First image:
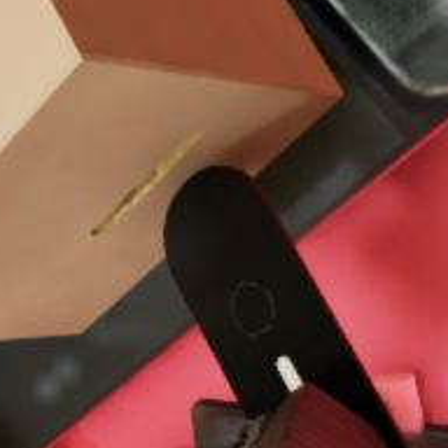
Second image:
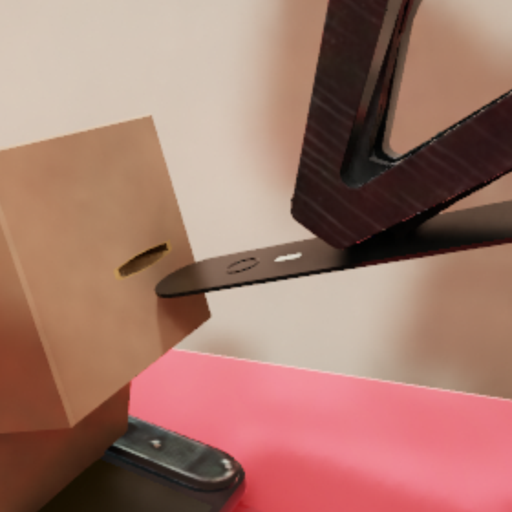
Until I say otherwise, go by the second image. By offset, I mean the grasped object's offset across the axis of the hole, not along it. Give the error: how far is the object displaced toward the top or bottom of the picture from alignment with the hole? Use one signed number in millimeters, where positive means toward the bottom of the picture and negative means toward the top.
+5.0 mm

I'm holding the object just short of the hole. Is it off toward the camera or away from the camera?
It's off away from the camera.

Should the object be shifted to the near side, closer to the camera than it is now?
Yes

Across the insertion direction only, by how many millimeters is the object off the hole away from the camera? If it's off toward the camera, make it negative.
+3.2 mm
